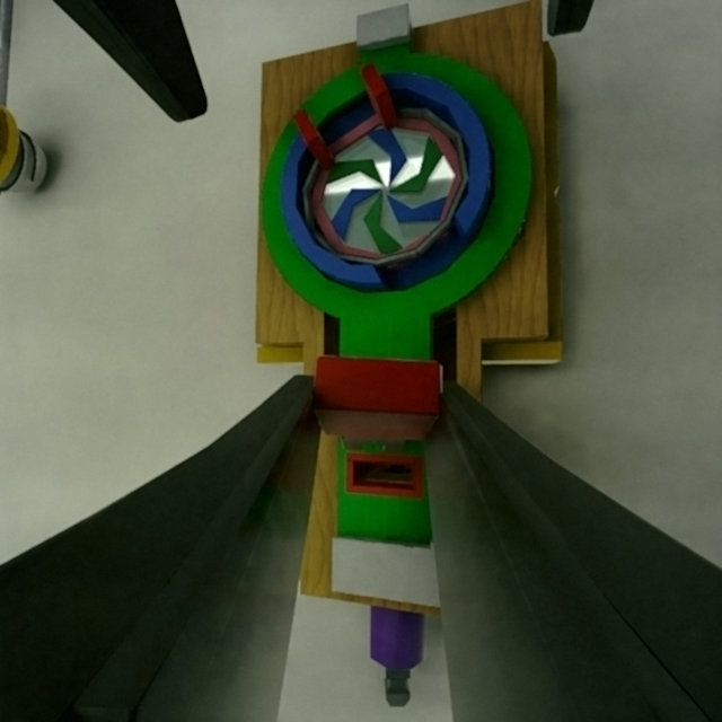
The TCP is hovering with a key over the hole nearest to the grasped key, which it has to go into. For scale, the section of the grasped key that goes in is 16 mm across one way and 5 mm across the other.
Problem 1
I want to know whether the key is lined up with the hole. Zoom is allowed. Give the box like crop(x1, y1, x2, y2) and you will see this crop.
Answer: crop(170, 340, 420, 590)
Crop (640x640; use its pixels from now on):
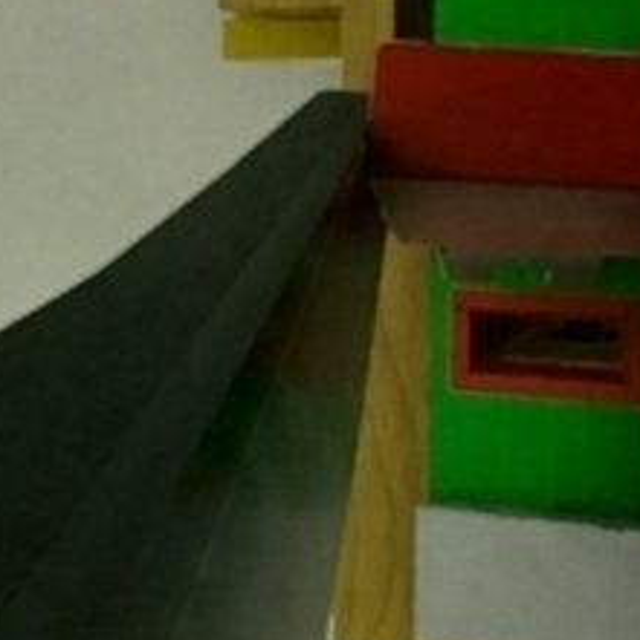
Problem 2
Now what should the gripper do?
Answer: Swing the key's rear end 15° to the left and 19° toward the bottom of the picture, pivoting on its leading end. Shift the key 1.9 mm to the right and 9.2 mm toward the bottom of the picture. Then guide it straight in.
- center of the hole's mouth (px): [546, 345]
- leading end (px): [519, 268]
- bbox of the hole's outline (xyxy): [472, 312, 622, 380]
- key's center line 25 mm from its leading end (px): [524, 212]
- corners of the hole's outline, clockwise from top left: [472, 312], [622, 320], [622, 380], [472, 369]
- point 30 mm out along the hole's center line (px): [467, 412]
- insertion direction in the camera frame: [0.28, 0.06, 0.96]
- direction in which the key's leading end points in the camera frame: [0.01, 0.38, 0.92]
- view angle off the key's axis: 11°
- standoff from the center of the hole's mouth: 4.8 mm
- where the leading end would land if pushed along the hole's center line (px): [530, 263]
